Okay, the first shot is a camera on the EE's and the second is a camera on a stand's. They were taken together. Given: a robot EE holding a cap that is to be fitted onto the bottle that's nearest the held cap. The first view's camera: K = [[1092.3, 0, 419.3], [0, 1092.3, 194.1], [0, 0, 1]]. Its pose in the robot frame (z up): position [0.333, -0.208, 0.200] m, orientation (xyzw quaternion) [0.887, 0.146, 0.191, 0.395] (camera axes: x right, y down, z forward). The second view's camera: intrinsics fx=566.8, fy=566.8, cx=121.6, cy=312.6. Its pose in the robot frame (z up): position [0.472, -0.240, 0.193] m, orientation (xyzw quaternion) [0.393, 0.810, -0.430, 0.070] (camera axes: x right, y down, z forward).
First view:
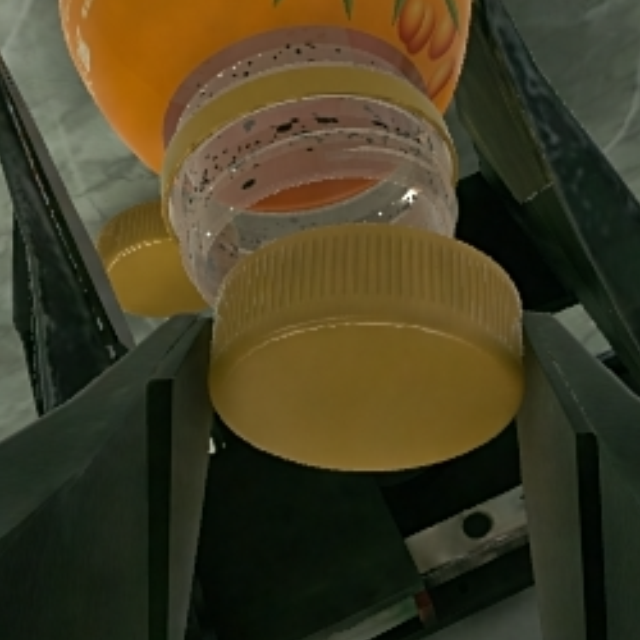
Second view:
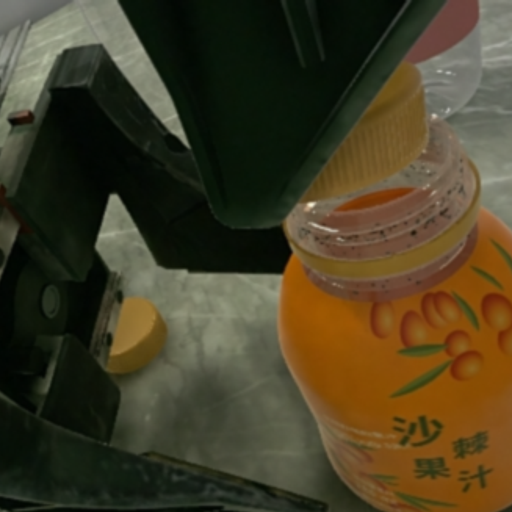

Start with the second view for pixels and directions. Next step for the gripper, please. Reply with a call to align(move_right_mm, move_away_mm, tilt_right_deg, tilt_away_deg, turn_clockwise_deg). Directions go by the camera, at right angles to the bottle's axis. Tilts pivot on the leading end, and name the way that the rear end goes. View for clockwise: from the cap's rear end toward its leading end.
align(8.2, 1.8, -5, -11, 0)
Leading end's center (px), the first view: (368, 317)
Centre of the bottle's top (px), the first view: (327, 258)
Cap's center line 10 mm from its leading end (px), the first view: (367, 383)
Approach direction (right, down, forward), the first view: [-0.22, -0.76, 0.61]
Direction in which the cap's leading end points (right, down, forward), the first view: [-0.02, -0.76, 0.65]
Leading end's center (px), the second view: (319, 157)
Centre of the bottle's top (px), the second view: (364, 160)
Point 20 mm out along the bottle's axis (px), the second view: (345, 75)
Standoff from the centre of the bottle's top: 5.5 mm
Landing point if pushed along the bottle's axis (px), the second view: (325, 177)
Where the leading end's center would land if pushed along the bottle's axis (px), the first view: (360, 284)
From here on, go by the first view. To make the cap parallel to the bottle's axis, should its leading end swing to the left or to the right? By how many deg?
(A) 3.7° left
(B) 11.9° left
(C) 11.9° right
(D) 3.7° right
B
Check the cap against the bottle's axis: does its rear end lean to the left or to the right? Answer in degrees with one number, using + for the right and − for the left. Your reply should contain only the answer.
-11.9
